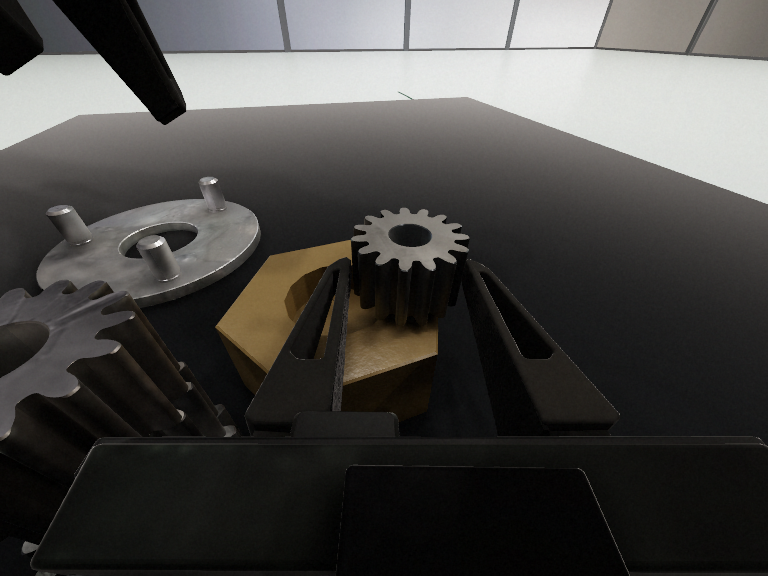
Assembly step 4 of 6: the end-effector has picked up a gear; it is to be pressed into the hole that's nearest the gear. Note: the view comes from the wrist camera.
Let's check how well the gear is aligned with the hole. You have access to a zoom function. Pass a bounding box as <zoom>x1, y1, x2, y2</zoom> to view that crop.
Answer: <zoom>170, 110, 570, 510</zoom>
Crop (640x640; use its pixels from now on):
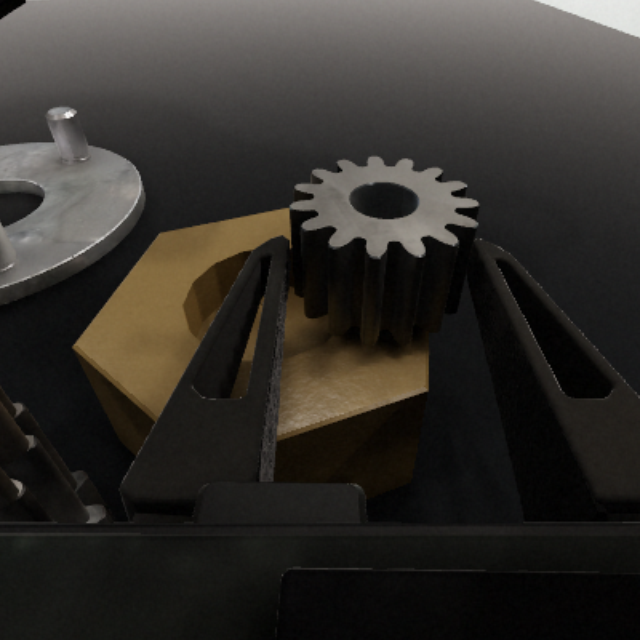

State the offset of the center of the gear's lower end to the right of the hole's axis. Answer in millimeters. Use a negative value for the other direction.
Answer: +27.7

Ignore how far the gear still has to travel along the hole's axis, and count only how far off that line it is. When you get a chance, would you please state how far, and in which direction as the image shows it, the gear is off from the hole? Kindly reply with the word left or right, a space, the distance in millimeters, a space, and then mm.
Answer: right 27.7 mm

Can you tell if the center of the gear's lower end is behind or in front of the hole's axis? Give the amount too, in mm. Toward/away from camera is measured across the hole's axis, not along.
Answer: in front, 2.4 mm

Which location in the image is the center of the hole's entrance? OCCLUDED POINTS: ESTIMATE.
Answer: [270, 296]

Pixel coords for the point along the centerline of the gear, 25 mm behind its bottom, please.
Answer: [384, 201]

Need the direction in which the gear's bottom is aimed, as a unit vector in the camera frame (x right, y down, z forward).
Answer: [-0.02, 0.75, 0.66]

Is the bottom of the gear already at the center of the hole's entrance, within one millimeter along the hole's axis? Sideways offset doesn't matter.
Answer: no

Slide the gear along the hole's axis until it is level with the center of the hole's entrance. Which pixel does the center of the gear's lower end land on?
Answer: [375, 299]

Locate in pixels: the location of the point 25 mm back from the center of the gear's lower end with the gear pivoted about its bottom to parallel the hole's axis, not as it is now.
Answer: [382, 200]
